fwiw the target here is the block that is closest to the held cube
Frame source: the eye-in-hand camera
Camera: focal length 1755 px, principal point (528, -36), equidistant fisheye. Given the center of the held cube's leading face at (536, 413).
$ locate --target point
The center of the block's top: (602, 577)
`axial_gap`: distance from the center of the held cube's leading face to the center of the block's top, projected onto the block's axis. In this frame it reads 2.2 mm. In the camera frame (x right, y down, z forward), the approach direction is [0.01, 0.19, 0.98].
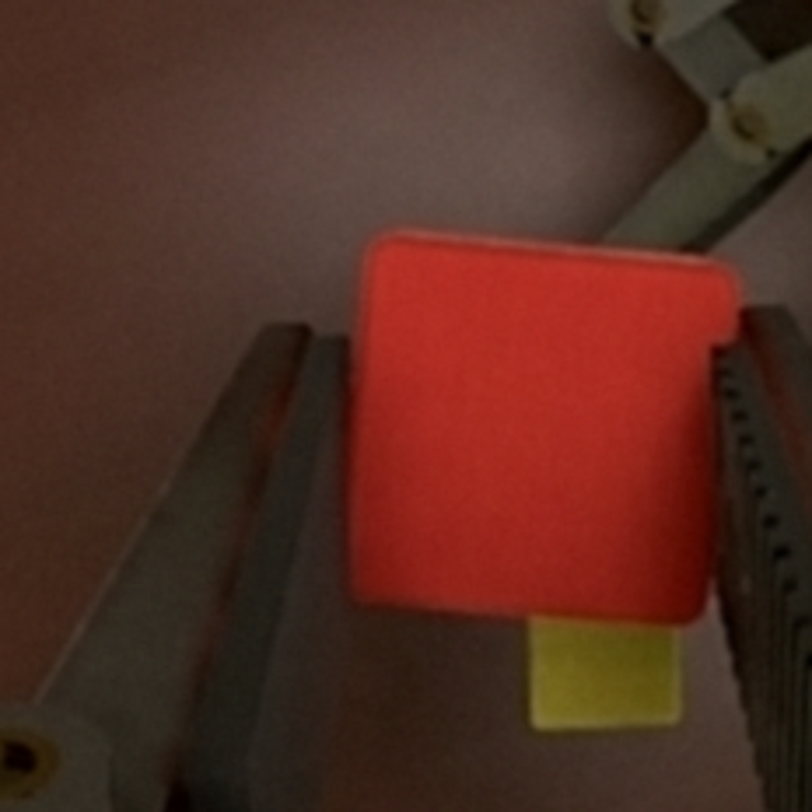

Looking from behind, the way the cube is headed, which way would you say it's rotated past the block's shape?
Clockwise.
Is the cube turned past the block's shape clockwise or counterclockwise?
clockwise
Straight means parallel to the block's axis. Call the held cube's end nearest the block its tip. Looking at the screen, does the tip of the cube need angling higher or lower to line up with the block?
Lower
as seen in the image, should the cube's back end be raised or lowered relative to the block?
it should be raised.
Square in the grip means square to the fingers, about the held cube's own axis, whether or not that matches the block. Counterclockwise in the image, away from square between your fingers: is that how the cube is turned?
No
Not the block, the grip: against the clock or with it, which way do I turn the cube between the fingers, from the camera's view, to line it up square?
against
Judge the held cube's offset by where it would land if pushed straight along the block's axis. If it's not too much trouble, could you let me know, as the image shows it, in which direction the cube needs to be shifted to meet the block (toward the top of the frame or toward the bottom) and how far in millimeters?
Toward the bottom of the frame, 14.9 mm
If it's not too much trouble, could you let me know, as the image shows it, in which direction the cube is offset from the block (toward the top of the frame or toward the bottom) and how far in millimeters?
Toward the top of the frame, 14.9 mm
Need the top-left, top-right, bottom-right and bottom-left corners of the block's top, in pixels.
(520, 424), (673, 418), (682, 725), (531, 731)
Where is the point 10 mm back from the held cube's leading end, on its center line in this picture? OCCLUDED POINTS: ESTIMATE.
(537, 428)
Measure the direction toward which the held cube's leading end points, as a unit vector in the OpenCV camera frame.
[0.00, 0.13, 0.99]
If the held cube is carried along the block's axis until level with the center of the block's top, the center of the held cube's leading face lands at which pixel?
(536, 411)
